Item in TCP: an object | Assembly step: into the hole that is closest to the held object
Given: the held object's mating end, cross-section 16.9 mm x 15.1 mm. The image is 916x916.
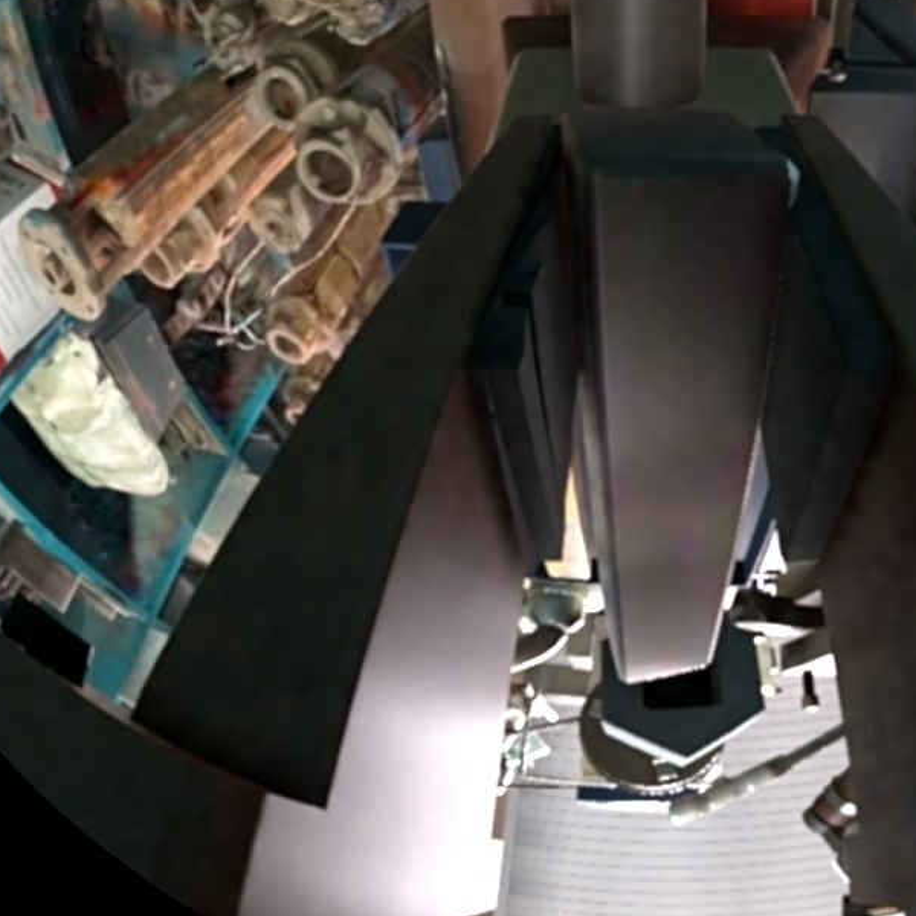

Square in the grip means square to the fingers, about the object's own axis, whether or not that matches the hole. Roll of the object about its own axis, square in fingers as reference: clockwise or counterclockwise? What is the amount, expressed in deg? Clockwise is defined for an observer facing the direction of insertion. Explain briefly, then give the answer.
Across its leading end, its midline runs from [612, 651] to [700, 633]
Square in the fingers, that would run from [611, 642] to [702, 642]
So it's rolled about 14° counterclockwise
Answer: counterclockwise, 14°

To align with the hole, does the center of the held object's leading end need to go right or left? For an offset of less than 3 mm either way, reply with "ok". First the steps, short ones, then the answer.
Leading end at [657, 643], hole at [681, 677]
Gap along the axis ≈ 33.7 mm
Pushed straight in, it lands at [654, 677]
Its miss has a component of 27.4 px left
Scale that way ≈ 4.37 px/mm
Offset = 27.4 / 4.37 = 6.3 mm
Answer: right

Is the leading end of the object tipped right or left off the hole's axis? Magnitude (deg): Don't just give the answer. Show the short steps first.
Leading end at [657, 643]
50 mm back along its center line: [665, 495]
If it were straight, that would be at [665, 537]
The difference has a component of 1.6 px right
At about 8.2 px/mm, that's 1.6 / 8.2 = 0.2 mm
Its back end leans asin(0.2 / 50) = 0° that way
Answer: 0°

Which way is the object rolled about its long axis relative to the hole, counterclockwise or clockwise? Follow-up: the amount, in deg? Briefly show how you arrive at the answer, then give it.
Across its leading end, its midline runs from [612, 651] to [700, 633]
Matched to the hole, that would run from [611, 644] to [702, 640]
So it's rolled about 11° counterclockwise
Answer: counterclockwise, 11°

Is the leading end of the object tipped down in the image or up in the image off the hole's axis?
down

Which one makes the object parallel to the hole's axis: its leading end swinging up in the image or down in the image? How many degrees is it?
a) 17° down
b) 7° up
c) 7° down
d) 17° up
b

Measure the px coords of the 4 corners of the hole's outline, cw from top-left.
[640, 648], [717, 644], [723, 704], [643, 710]

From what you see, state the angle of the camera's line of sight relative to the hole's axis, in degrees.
13°

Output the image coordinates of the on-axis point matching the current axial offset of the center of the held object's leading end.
[691, 642]

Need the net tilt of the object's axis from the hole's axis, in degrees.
7°
